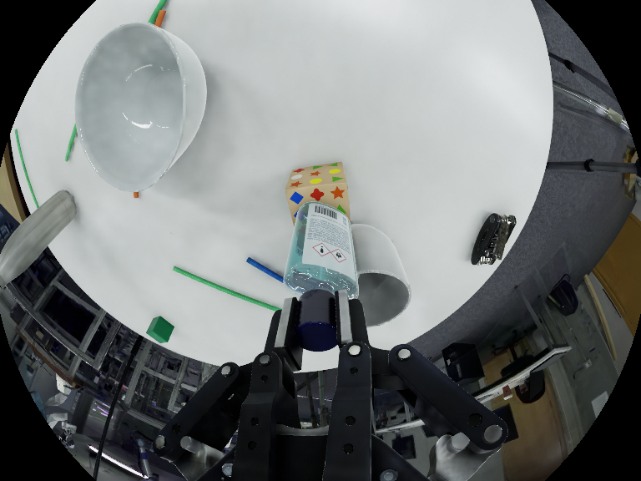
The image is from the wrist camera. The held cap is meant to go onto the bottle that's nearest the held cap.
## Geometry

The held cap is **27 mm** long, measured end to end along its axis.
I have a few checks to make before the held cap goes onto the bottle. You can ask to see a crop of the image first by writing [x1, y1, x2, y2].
[270, 260, 370, 360]
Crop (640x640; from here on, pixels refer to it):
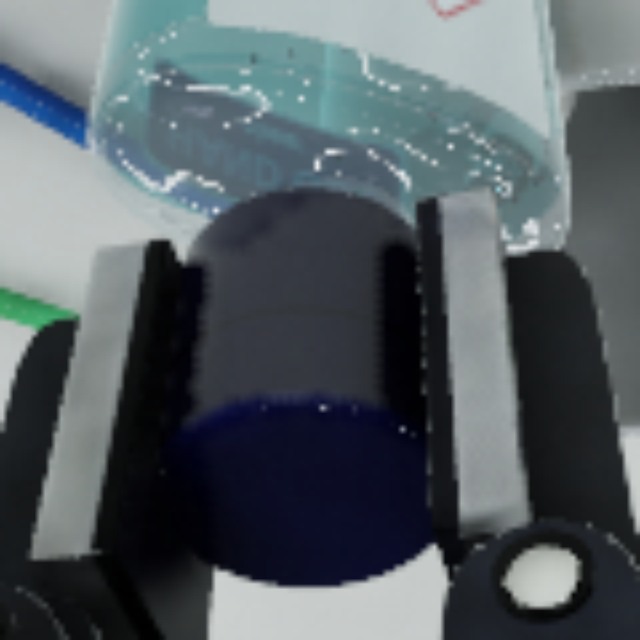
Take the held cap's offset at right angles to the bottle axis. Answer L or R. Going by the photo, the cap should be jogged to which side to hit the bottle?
R
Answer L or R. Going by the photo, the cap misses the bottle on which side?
L
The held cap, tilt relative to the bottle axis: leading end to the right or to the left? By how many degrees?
left, 1°
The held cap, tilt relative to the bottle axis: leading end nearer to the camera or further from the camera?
further
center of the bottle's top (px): (334, 229)
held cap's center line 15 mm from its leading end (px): (307, 402)
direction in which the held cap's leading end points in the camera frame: [0.01, -0.44, 0.90]
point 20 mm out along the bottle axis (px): (329, 406)
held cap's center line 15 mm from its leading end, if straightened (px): (304, 422)
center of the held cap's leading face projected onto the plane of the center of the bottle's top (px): (312, 231)
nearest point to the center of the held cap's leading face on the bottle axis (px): (332, 283)
